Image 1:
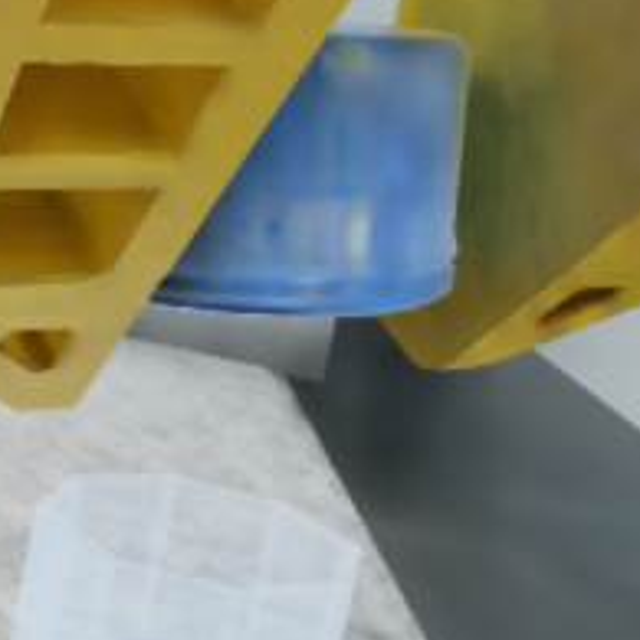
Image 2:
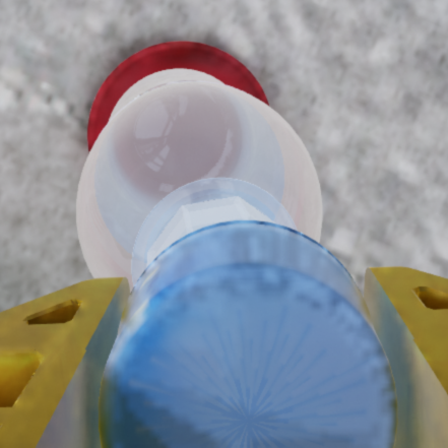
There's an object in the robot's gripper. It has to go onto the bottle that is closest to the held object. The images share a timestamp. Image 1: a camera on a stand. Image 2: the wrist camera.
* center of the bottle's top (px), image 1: (201, 528)
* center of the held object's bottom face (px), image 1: (239, 270)
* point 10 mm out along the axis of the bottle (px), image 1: (225, 409)
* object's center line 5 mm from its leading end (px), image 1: (244, 207)
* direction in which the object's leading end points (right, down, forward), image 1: [-0.05, 0.97, 0.25]
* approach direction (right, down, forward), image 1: [-0.17, 0.96, 0.22]
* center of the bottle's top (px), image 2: (229, 299)
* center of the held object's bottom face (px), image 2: (245, 343)
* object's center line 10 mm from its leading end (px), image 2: (246, 379)
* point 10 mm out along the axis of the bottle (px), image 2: (237, 324)
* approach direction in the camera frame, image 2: [-0.12, -0.01, 0.99]
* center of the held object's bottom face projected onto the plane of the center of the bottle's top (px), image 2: (228, 288)
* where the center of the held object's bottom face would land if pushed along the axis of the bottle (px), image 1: (189, 520)
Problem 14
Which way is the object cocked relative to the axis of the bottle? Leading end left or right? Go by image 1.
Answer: right
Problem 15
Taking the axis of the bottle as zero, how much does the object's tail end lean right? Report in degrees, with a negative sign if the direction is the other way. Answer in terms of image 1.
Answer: -6.5
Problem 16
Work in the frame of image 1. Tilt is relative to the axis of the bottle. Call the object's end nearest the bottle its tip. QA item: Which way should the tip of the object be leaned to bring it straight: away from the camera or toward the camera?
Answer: The tip should be leaned 2.9° toward the camera.
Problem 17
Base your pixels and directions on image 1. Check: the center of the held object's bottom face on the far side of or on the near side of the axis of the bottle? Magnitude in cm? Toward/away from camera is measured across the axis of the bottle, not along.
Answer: 0.15 cm to the far side
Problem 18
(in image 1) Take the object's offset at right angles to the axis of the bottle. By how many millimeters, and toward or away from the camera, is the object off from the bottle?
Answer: 1.5 mm away from the camera.
